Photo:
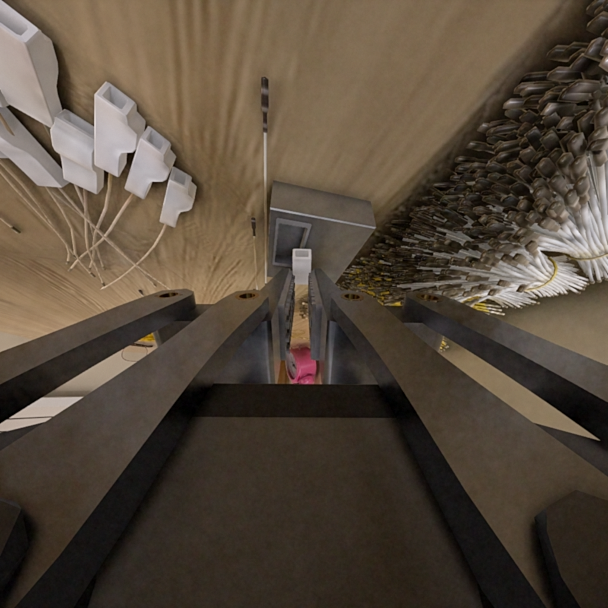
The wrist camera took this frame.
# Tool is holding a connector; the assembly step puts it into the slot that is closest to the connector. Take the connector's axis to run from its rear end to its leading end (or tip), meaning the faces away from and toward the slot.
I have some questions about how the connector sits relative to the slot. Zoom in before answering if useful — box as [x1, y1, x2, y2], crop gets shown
[250, 210, 360, 320]
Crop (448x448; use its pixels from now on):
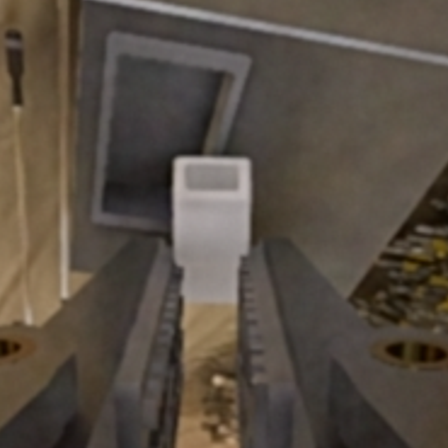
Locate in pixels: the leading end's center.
(211,218)
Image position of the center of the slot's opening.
(159,151)
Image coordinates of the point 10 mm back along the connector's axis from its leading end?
(211,276)
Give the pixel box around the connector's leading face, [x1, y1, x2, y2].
[174, 155, 250, 269]
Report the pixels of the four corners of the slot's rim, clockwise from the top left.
(117,52), (236,72), (191,224), (100,212)
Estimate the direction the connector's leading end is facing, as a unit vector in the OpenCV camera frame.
[0.01, -0.91, 0.41]
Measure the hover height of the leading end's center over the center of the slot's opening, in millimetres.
3.4
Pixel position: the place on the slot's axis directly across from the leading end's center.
(158,171)
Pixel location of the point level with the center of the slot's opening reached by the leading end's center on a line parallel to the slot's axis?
(212,199)
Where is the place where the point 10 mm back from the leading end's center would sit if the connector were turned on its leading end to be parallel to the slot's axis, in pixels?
(211,276)
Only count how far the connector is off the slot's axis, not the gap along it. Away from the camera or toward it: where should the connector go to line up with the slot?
Toward it
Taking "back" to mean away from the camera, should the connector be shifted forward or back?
forward
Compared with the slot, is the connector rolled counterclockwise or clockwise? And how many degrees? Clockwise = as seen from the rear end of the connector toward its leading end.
11° counterclockwise
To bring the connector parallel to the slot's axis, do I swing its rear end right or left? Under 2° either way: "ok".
ok
